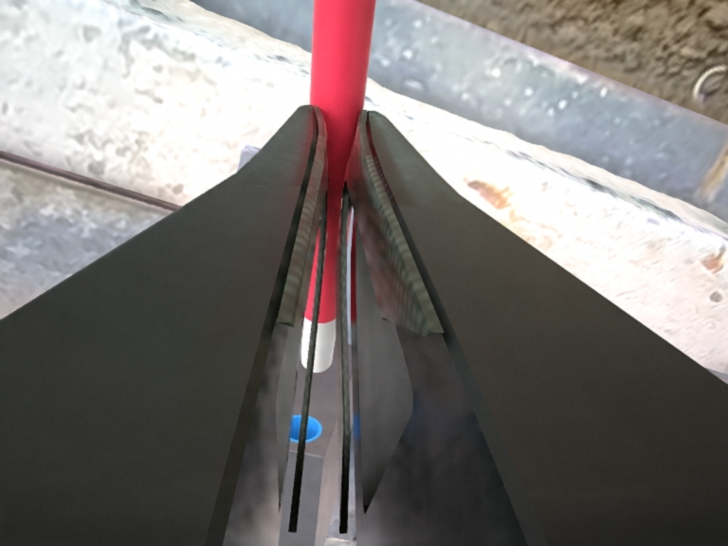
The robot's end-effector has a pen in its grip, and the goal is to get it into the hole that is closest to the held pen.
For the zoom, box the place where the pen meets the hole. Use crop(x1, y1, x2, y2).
crop(140, 190, 450, 500)
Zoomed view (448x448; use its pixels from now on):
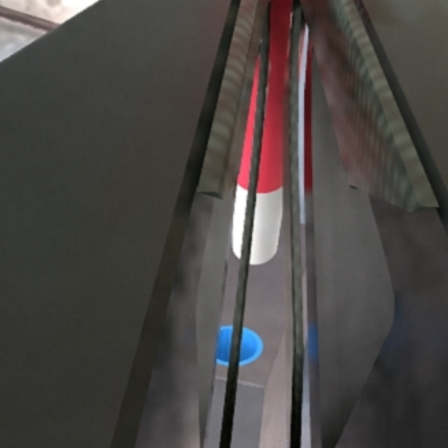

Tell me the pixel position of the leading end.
(254, 249)

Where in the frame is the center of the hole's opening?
(232, 345)

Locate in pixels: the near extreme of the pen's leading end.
(253, 267)

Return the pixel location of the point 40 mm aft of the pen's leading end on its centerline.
(268, 77)

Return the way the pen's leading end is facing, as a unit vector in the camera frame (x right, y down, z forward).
[-0.11, 0.72, 0.68]

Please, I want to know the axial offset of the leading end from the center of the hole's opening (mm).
23.4 mm

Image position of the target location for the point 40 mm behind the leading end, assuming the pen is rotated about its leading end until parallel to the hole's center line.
(273, 31)

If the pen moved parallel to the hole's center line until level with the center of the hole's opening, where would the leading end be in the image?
(245, 354)

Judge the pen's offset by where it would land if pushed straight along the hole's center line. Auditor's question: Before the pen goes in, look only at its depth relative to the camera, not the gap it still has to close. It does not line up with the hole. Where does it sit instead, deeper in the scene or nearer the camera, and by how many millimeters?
Nearer the camera, 2.6 mm

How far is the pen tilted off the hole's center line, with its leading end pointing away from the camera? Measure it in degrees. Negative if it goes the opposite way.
21

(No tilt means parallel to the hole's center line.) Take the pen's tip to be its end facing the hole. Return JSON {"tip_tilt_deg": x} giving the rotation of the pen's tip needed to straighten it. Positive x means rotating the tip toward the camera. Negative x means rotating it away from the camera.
{"tip_tilt_deg": 21}

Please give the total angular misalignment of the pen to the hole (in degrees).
21 deg
